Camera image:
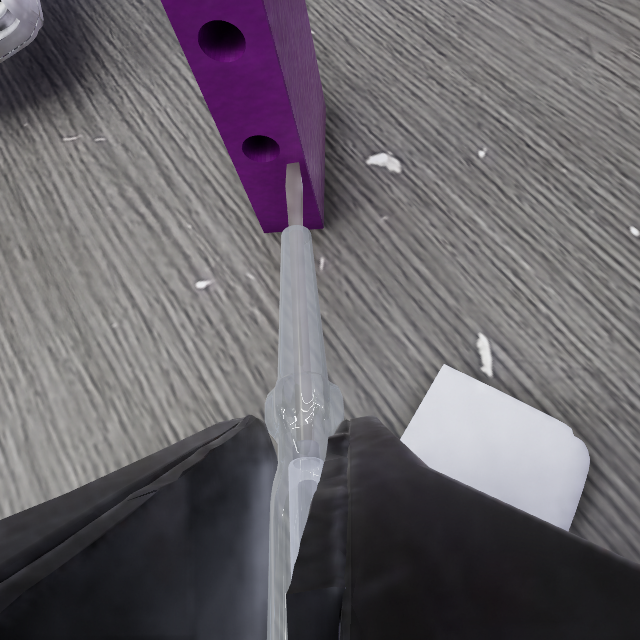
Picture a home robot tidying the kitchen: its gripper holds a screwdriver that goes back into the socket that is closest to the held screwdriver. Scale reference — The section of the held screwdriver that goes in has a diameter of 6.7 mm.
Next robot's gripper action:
Swing the screwdriver's tail end 3 degrees left and 12 degrees away from the camera, pivoting on its leading end. Move the screwdriver 0.75 cm left and 0.29 cm towards the camera. Then guide it straight in.

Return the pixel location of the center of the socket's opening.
[261, 149]

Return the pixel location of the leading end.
[293, 163]

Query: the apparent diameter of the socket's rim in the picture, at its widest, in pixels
38

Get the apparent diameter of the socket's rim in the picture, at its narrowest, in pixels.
26

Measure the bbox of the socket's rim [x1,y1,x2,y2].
[241, 135, 280, 162]

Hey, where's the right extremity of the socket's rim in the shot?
[280, 151]

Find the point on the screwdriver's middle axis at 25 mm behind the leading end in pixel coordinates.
[296, 241]

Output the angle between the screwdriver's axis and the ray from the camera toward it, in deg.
37

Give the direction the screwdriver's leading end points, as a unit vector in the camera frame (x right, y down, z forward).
[-0.06, -0.80, 0.60]

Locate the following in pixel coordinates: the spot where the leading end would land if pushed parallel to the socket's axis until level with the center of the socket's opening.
[293, 161]
